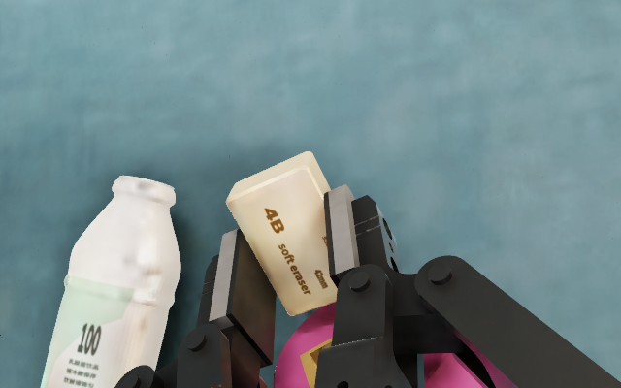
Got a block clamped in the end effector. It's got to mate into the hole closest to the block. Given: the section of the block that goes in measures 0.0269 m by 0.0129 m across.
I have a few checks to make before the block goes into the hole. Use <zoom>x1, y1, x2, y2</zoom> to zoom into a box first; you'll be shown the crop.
<zoom>200, 38, 550, 388</zoom>
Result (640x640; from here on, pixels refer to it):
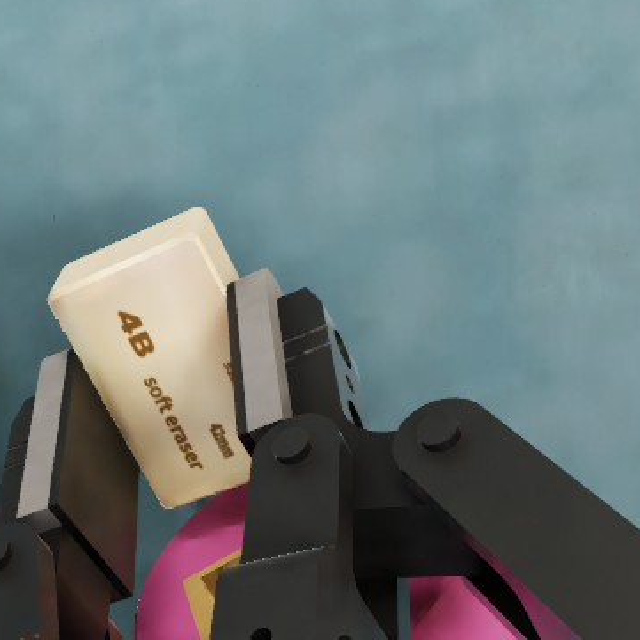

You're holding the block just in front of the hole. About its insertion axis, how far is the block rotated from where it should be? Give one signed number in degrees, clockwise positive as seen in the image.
+16.0°

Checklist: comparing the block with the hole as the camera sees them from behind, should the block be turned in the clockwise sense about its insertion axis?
No

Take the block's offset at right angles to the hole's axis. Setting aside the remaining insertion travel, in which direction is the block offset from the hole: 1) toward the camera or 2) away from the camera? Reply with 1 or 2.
2

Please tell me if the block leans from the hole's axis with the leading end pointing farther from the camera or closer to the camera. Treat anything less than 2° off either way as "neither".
closer

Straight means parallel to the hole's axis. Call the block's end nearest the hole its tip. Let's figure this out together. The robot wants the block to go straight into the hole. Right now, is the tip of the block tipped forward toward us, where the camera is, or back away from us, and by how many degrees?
Forward toward us, 5.0 degrees.

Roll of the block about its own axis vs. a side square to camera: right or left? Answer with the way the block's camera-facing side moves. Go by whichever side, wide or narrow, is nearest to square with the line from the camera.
left

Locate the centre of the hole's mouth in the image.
(291, 559)

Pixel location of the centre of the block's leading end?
(240, 470)

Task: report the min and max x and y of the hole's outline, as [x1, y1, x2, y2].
[200, 489, 388, 634]

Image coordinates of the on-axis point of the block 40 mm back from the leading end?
(131, 271)

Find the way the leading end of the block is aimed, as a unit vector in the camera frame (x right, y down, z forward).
[0.44, 0.84, 0.31]

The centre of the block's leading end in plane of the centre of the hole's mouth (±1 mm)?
no

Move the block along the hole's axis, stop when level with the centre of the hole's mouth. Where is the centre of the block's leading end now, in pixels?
(256, 497)
